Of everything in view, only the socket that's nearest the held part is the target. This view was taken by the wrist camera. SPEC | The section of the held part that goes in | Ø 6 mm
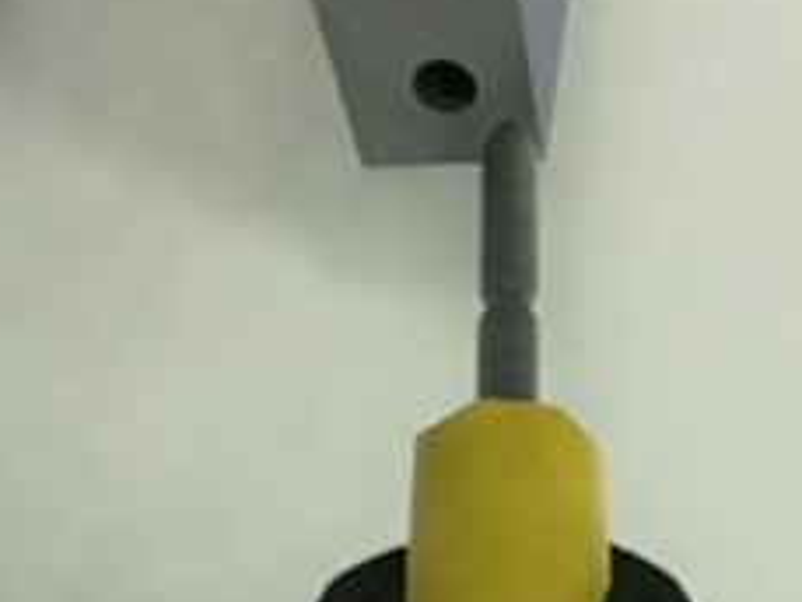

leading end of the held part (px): [510, 132]
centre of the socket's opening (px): [444, 86]
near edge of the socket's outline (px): [448, 60]
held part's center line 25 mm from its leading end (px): [508, 295]
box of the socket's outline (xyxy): [412, 59, 476, 113]
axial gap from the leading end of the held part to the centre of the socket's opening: 2.9 mm
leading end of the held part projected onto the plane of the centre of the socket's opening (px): [513, 112]
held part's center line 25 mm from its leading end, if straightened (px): [480, 324]
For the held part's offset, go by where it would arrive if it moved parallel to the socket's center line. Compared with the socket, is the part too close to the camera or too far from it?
Too far
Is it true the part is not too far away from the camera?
No
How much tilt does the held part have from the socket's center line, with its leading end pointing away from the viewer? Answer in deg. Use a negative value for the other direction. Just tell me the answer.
+11
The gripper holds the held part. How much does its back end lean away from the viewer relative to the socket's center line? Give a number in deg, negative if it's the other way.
-11
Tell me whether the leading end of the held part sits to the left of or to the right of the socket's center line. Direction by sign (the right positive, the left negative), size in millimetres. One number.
+7.7
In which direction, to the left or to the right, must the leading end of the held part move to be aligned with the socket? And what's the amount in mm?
7.7 mm left
